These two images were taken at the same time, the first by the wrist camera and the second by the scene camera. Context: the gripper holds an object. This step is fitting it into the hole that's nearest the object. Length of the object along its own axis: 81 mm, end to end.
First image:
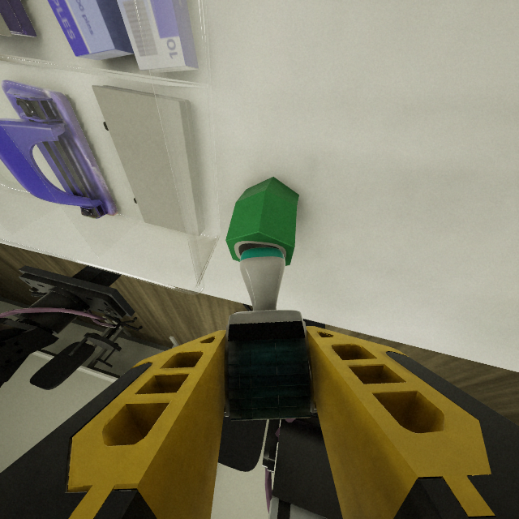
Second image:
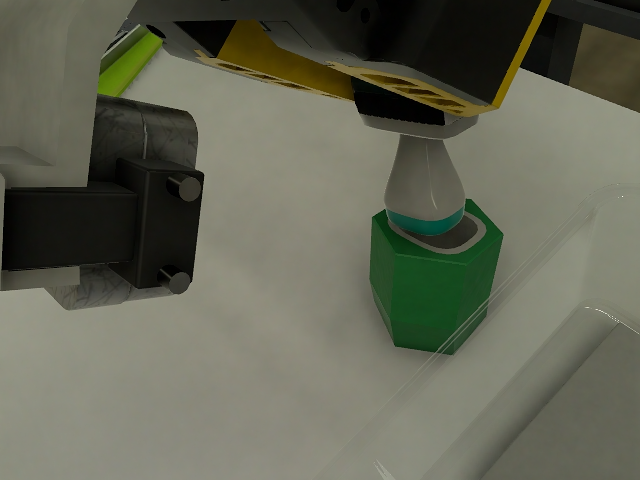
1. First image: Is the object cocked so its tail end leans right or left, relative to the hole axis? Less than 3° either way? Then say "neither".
Right
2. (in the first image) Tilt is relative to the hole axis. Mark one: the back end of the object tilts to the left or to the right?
right
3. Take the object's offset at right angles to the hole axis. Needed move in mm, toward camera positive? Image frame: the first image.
-5.3 mm
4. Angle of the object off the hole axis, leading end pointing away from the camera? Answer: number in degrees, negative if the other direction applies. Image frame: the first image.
1.5
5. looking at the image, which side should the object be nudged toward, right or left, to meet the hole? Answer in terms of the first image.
left
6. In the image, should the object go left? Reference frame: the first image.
Yes
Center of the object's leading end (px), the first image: (261, 253)
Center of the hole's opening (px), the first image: (260, 254)
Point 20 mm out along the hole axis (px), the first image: (255, 282)
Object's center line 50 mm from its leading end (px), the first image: (266, 339)
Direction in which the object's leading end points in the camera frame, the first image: [-0.04, -0.88, 0.48]
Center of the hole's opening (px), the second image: (436, 224)
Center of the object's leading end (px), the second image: (425, 223)
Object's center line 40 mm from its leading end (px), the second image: (418, 119)
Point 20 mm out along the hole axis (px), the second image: (442, 178)
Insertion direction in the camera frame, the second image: [0.03, 0.80, 0.60]
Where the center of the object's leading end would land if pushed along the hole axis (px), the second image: (424, 228)
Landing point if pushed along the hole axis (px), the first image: (262, 250)
